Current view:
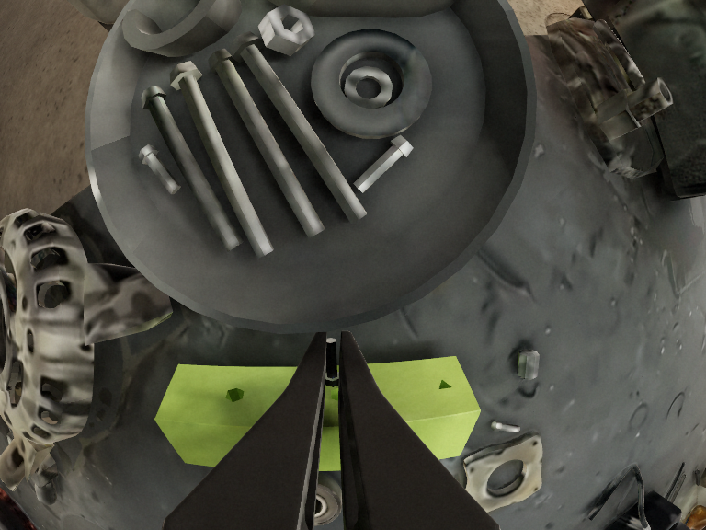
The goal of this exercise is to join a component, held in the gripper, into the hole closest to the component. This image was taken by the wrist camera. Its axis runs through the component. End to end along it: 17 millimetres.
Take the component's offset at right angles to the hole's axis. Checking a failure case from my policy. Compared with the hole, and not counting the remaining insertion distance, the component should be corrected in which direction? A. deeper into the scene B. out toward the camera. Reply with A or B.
A
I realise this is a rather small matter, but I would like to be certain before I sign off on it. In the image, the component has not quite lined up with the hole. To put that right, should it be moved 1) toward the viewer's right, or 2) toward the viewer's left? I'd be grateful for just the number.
1
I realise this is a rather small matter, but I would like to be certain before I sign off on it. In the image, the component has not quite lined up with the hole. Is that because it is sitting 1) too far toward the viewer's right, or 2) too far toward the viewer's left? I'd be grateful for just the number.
2
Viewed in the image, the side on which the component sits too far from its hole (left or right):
Left
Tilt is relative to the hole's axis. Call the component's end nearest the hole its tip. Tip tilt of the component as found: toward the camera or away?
As found, the tip is tilted 13.2° toward the camera.
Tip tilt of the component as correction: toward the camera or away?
As correction, the tip should be tilted 13.2° away from the camera.
